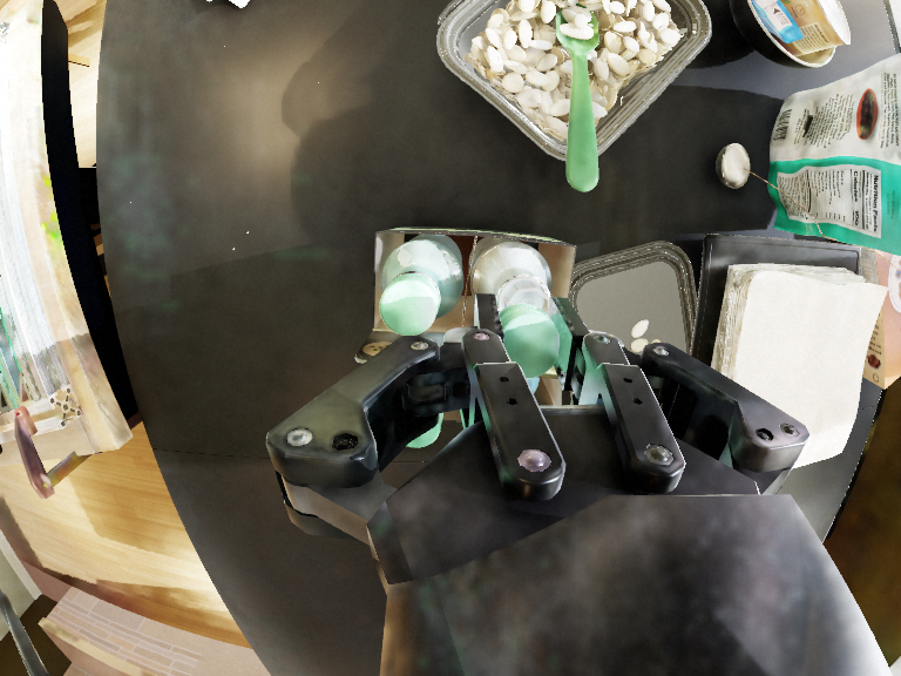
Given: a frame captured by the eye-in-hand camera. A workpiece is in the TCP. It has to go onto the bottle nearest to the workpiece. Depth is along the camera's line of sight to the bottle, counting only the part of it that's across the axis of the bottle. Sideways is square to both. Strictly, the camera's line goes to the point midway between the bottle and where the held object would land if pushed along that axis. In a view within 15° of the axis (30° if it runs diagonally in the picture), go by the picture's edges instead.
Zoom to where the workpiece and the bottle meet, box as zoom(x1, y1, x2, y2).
zoom(440, 260, 560, 380)
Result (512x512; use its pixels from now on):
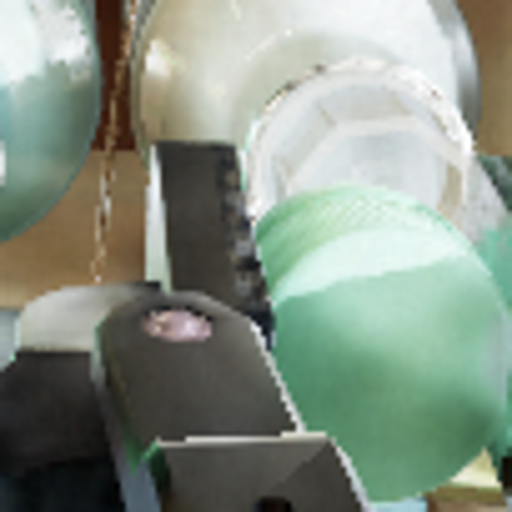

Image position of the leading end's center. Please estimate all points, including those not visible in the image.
[344, 312]

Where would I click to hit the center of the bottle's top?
[383, 213]

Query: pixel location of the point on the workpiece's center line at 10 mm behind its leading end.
[361, 342]

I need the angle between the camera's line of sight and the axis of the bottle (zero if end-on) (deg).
17

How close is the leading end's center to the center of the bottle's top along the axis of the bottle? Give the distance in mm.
16 mm

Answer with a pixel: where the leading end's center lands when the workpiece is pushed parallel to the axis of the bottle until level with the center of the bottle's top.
[323, 266]

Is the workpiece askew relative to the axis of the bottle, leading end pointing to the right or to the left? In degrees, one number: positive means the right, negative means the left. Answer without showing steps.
-2

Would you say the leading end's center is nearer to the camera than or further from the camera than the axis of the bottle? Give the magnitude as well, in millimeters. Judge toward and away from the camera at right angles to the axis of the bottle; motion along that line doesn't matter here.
2 mm further

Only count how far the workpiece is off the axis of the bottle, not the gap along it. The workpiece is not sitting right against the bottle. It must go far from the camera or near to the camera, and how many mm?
Near to the camera, by 2 mm.
